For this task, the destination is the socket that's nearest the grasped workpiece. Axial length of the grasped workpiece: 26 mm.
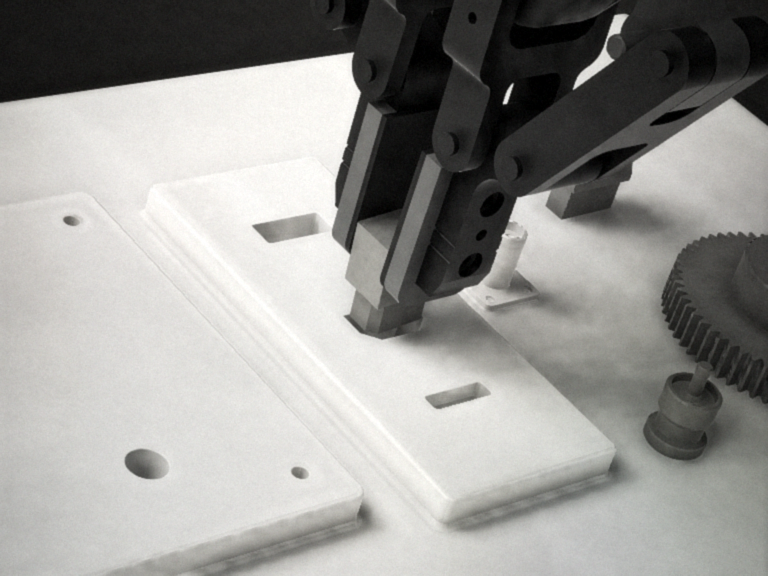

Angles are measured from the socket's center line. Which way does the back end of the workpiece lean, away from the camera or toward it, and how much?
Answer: Toward the camera, 4.3 degrees.

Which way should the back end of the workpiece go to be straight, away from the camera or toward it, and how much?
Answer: Away from the camera, 4.3 degrees.

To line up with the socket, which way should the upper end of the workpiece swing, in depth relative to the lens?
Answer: Away from the lens

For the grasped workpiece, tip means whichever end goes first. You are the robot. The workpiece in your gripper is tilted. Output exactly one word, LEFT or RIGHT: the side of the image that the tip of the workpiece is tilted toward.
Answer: RIGHT

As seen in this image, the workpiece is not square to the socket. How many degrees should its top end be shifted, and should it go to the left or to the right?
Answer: 3.3 degrees, to the right

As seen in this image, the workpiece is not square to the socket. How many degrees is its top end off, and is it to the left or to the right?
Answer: 3.3 degrees, to the left
